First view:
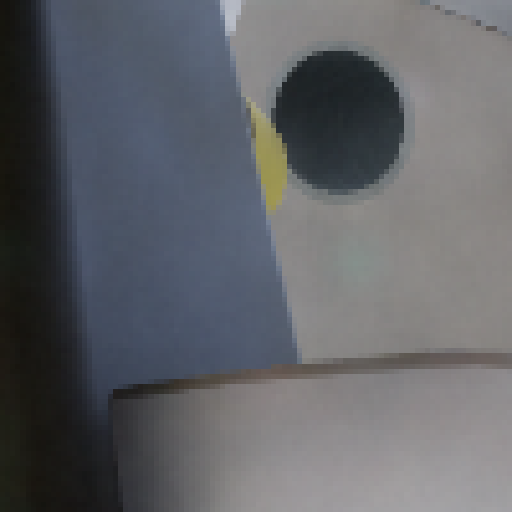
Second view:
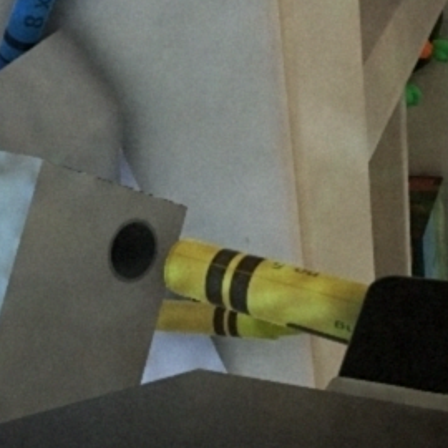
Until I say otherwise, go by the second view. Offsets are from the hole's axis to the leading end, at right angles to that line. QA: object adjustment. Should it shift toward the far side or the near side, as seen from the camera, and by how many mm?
Far side, 4 mm
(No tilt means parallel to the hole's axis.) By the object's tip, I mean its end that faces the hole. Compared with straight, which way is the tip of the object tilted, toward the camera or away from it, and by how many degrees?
Toward the camera, 13°
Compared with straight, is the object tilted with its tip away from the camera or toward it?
It's tilted with its tip toward the camera.
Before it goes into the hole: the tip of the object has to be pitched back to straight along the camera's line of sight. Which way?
Away from the lens
